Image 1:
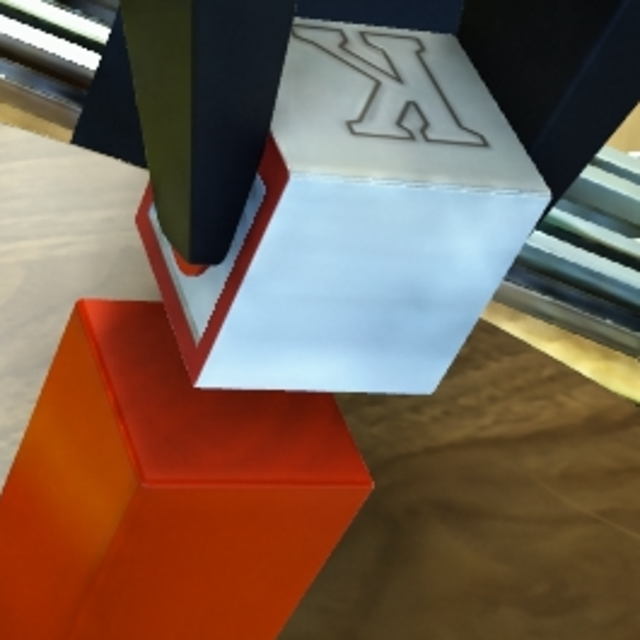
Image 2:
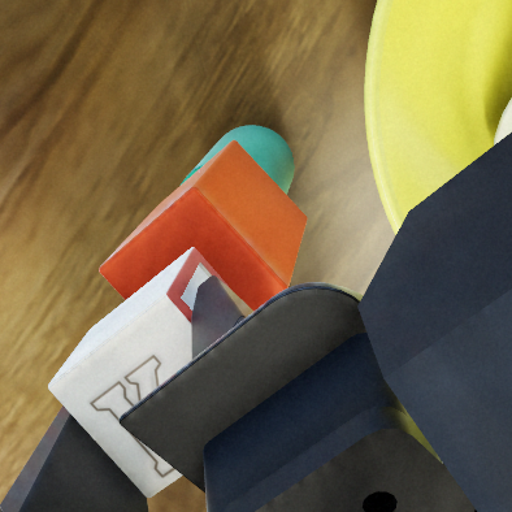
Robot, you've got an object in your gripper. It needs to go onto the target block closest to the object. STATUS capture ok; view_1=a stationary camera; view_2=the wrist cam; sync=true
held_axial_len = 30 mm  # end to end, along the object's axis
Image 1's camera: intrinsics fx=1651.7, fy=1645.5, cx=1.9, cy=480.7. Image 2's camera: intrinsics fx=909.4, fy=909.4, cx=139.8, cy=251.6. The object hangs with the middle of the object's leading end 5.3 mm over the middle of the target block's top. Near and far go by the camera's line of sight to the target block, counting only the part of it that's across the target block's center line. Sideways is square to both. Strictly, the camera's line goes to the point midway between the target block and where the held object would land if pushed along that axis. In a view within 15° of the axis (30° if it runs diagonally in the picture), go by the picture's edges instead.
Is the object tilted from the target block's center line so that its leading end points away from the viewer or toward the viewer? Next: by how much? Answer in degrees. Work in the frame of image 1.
Toward, 0.5°
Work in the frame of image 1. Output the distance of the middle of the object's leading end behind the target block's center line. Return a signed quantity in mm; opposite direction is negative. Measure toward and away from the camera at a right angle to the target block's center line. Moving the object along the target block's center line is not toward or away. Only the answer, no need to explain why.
11.1
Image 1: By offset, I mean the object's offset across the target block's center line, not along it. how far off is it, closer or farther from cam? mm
farther, 11.1 mm
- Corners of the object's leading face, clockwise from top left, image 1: (132, 219), (353, 233), (432, 398), (192, 391)
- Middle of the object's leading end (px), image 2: (185, 338)
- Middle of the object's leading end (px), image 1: (278, 306)
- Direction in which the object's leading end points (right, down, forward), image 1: [-0.23, 0.65, 0.73]
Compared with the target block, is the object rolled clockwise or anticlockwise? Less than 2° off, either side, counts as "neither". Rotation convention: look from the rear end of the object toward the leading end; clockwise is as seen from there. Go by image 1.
neither
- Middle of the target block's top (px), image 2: (189, 280)
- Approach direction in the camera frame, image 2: [0.25, -0.27, 0.93]
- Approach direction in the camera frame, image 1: [-0.25, 0.63, 0.73]
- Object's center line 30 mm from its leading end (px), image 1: (380, 99)
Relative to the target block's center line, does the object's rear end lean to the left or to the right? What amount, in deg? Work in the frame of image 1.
Left, 1.4°
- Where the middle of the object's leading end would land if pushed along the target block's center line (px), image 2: (190, 329)
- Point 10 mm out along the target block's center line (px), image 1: (256, 327)
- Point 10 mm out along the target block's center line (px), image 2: (180, 295)
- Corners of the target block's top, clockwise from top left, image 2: (95, 270), (193, 183), (289, 291), (186, 371)
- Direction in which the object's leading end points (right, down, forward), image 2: [0.22, -0.28, 0.93]
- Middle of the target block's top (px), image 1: (225, 387)
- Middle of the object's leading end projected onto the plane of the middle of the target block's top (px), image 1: (262, 338)
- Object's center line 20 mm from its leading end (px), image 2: (166, 378)
